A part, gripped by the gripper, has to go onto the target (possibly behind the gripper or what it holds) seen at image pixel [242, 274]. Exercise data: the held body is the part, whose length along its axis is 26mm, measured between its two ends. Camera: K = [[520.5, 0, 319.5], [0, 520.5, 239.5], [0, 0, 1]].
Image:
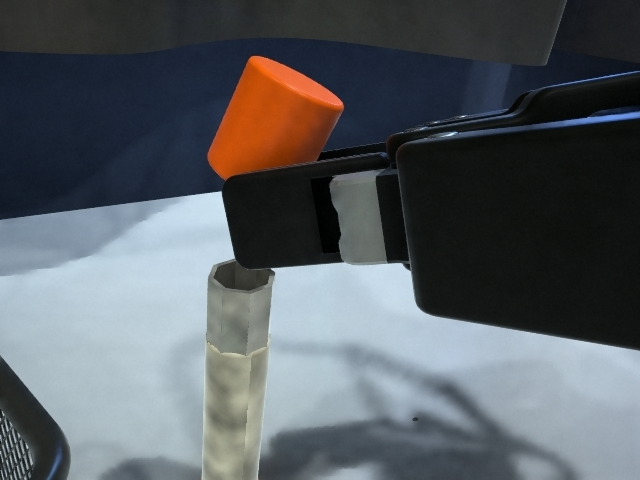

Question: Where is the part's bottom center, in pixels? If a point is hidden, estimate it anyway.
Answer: (252, 177)
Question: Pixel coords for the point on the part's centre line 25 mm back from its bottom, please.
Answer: (296, 85)
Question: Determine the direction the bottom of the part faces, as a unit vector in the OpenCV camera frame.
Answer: [-0.46, 0.80, 0.38]
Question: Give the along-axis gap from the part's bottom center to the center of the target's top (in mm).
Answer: 30.7 mm
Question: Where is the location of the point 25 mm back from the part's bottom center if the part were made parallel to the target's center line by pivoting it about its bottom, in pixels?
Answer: (257, 74)
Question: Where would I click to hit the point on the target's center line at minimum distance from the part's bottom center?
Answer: (247, 172)
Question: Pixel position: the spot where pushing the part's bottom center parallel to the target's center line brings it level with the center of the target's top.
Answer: (246, 281)
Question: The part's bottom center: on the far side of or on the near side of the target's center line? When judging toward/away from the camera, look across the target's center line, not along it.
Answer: near side
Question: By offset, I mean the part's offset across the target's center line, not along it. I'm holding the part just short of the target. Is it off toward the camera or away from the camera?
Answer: It's off toward the camera.
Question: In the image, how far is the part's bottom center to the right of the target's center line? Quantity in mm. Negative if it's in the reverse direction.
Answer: 1.3
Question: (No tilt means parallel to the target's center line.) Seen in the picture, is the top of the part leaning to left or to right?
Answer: right
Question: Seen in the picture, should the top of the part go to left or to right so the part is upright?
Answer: left
